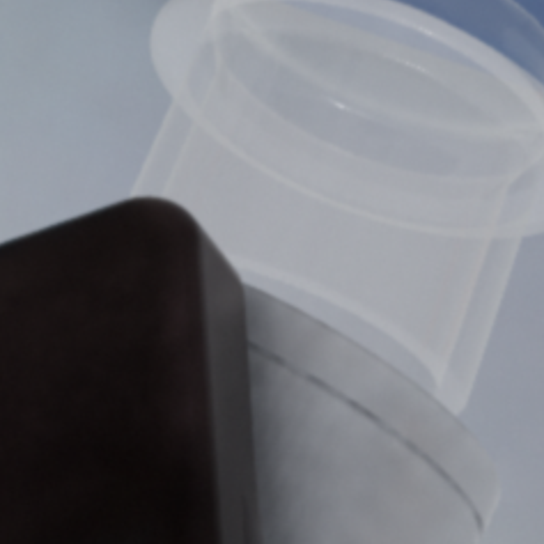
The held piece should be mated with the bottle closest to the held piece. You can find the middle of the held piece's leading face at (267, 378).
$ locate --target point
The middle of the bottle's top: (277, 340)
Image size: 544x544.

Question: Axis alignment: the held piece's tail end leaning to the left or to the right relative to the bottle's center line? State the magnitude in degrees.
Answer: left, 6 deg

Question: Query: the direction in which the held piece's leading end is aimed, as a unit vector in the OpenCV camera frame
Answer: [0.46, -0.79, 0.40]

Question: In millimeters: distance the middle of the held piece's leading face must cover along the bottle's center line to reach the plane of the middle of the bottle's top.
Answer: 3 mm

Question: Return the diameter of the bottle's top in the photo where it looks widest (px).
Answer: 391 px

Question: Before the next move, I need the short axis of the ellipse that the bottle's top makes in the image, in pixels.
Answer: 117 px

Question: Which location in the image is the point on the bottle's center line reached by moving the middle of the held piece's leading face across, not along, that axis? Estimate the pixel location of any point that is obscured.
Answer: (263, 375)

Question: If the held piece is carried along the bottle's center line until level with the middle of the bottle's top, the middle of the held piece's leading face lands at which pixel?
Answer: (281, 343)

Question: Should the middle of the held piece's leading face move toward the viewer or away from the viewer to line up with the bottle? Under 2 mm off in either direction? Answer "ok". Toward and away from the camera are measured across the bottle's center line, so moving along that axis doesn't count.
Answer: ok
